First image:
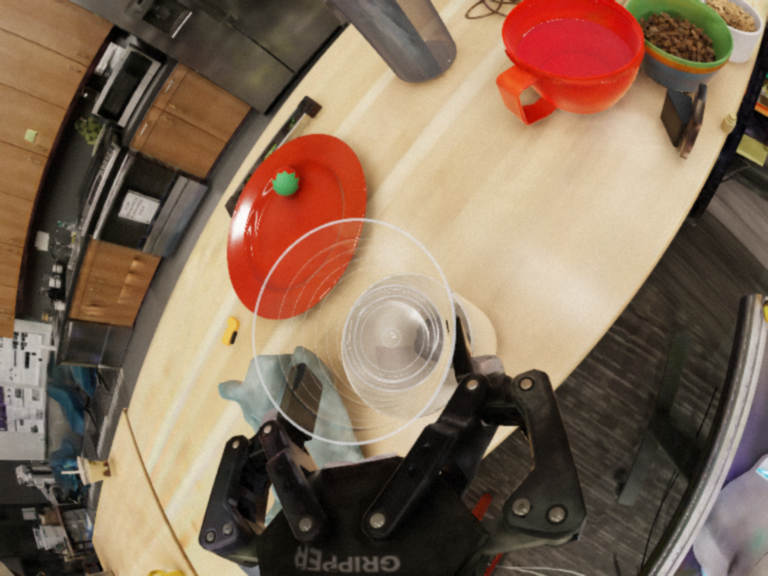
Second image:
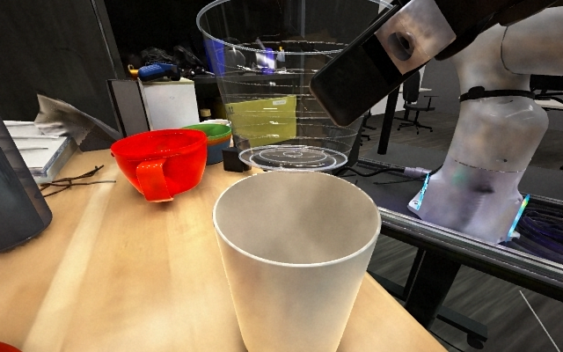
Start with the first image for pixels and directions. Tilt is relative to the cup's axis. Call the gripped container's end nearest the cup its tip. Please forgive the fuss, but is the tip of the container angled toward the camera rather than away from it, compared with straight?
No
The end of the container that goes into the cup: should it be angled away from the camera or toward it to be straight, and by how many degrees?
Toward the camera, 8°
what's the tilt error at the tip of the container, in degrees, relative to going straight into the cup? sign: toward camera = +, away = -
-8°
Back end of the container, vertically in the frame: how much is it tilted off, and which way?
2°, up
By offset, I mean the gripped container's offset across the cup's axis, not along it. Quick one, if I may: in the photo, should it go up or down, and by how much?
Down, 4.4 mm
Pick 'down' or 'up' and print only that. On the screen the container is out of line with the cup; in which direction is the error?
up
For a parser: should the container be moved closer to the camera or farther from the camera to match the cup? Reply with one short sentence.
It should be moved farther from the camera.
